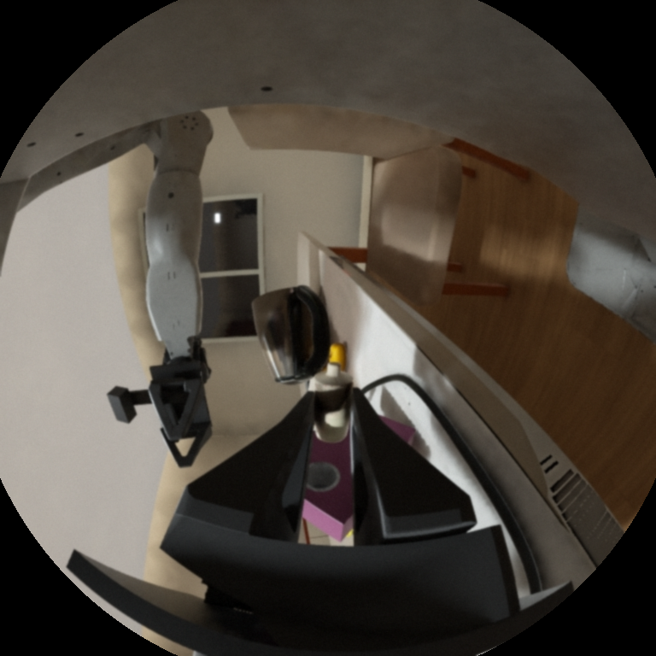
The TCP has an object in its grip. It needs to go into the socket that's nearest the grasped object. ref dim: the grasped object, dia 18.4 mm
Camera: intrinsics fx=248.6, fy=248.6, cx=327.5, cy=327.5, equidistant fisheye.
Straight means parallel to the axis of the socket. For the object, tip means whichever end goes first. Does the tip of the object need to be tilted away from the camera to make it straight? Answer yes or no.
yes

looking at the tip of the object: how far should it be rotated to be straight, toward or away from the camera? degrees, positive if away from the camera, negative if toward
+6.6°

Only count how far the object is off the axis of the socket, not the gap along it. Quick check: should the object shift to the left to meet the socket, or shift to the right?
It should shift to the left.

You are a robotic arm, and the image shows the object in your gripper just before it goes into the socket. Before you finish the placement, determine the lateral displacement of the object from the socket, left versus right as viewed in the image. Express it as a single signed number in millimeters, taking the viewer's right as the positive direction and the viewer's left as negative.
+6 mm
